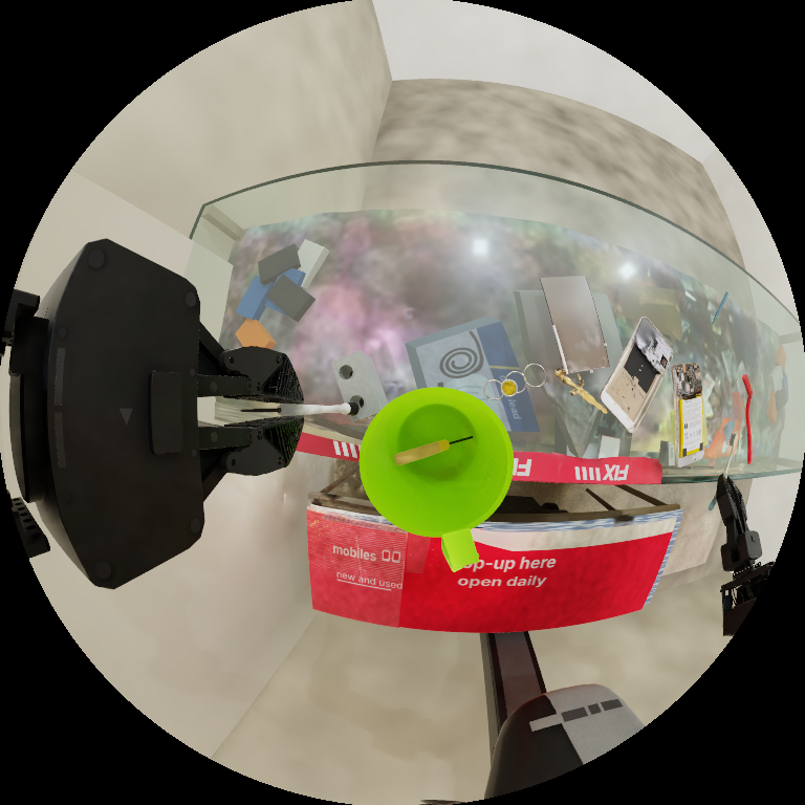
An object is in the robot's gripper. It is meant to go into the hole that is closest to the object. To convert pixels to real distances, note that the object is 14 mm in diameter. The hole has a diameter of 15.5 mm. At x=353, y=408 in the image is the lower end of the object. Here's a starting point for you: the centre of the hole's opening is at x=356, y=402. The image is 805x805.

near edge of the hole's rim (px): x=363, y=402
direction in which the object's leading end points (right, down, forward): [0.39, 0.01, 0.92]
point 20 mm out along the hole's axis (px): x=350, y=402
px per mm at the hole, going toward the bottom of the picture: 1.0
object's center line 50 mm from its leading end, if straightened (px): x=334, y=409
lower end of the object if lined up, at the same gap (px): x=351, y=402

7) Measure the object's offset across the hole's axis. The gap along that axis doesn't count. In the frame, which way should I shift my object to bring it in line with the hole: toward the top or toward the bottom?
top

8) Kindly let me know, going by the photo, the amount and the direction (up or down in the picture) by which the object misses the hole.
Down, 6 mm

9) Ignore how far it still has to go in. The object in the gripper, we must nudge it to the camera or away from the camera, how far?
Away from the camera, 2 mm.

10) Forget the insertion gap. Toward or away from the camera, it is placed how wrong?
Too much toward the camera

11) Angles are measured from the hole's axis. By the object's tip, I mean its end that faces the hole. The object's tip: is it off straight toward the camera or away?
Toward, by 15°.
